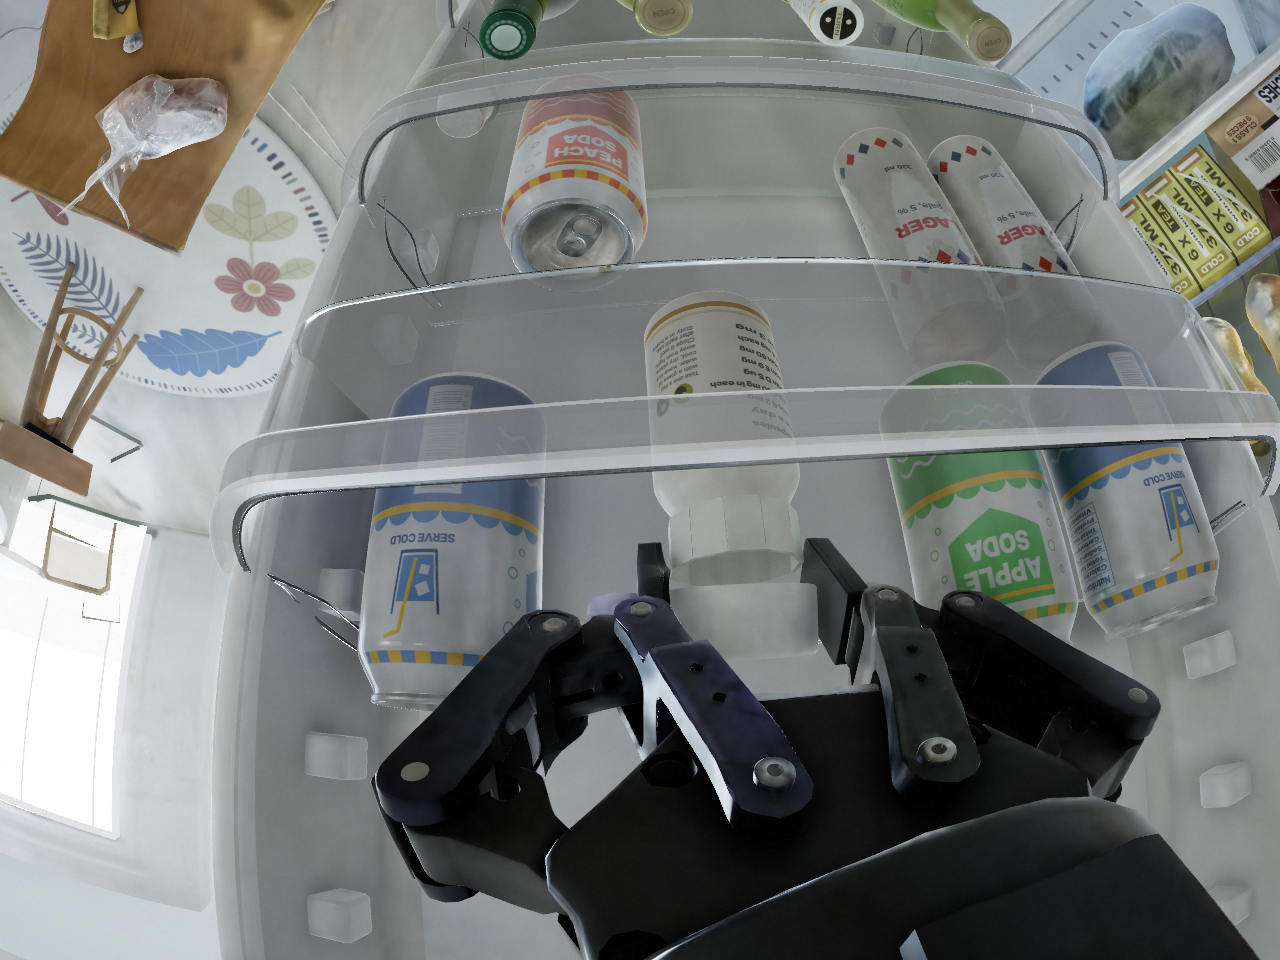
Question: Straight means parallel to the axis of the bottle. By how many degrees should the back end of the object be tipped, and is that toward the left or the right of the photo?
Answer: 3°, toward the right.
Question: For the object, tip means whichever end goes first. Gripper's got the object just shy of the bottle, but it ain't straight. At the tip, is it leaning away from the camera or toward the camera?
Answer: Toward
